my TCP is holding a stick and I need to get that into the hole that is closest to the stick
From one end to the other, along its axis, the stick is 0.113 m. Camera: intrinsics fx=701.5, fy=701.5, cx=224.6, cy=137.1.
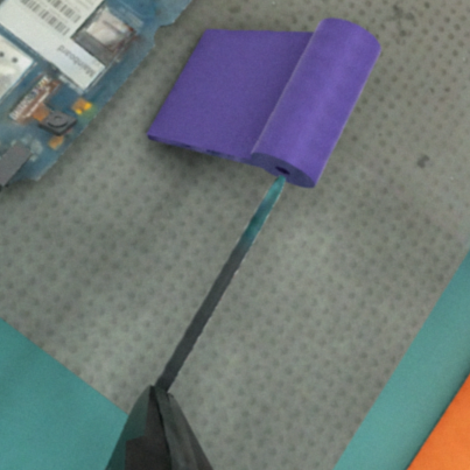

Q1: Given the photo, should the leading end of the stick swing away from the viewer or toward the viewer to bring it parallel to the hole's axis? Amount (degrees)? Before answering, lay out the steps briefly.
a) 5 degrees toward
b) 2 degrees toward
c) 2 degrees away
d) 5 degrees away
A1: If it were straight, the stick would be seen about 76° from end-on
It's seen about 71° from end-on
Its back end leans 76 - 71 = 5° toward the viewer, so its leading end points away from the viewer
Answer: a
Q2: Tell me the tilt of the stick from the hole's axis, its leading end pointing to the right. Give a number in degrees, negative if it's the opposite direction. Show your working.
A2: Leading end at x=282, y=177
50 mm back along its center line: x=184, y=347
If it were straight, that would be at x=194, y=353
The difference has a component of 11.1 px to the left
At about 4.13 px/mm, that's 11.1 / 4.13 = 2.7 mm
Its back end leans asin(2.7 / 50) = 3° that way, so its leading end points to the right
Answer: 3
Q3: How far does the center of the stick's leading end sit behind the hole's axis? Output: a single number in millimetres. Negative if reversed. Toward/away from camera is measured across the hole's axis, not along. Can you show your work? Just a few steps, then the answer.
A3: Leading end at x=282, y=177, hole at x=282, y=170
Gap along the axis ≈ 2.6 mm
Pushed straight in, it lands at x=286, y=168
Its miss has a component of 3.6 px toward the viewer
Scale that way ≈ 0.95 px/mm
Offset = 3.6 / 0.95 = 3.8 mm
Answer: -3.8
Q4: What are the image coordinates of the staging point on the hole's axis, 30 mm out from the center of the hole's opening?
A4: x=232, y=270
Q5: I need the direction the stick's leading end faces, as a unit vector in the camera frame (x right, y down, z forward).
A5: [0.50, -0.80, 0.33]
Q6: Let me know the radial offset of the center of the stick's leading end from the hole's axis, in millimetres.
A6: 3.9 mm
